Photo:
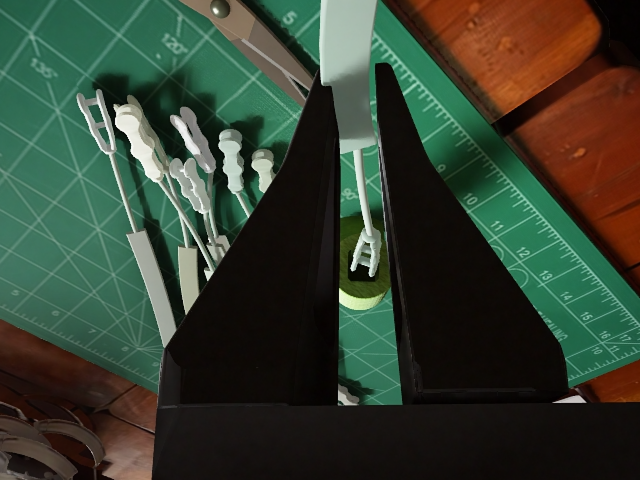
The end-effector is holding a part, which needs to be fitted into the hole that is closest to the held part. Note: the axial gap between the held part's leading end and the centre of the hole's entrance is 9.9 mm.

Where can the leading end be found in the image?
[364, 265]

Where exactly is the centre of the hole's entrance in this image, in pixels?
[363, 265]

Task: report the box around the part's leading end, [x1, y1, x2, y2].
[350, 253, 377, 276]

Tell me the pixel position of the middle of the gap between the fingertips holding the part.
[355, 81]

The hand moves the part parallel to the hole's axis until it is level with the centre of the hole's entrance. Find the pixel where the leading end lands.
[363, 270]

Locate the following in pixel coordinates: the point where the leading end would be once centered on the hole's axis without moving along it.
[365, 260]

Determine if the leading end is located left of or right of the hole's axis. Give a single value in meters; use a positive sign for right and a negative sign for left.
-0.0002

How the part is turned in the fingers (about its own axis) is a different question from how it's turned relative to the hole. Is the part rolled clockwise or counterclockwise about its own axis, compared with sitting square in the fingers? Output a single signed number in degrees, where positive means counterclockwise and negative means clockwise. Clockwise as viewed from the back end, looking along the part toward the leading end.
-19

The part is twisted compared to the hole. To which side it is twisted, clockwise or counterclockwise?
Clockwise

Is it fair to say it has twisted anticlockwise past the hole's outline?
No

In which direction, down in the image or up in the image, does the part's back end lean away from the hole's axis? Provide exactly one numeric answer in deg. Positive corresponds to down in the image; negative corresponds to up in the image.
-8

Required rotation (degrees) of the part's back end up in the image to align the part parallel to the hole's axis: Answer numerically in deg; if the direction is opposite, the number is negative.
-8

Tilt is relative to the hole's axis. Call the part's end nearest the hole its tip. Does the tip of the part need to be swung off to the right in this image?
Yes.

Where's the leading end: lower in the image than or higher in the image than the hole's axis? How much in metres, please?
0.0020 m lower

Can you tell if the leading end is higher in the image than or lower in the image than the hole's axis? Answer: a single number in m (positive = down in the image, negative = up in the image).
0.0020

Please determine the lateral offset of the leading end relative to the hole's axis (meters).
0.0020
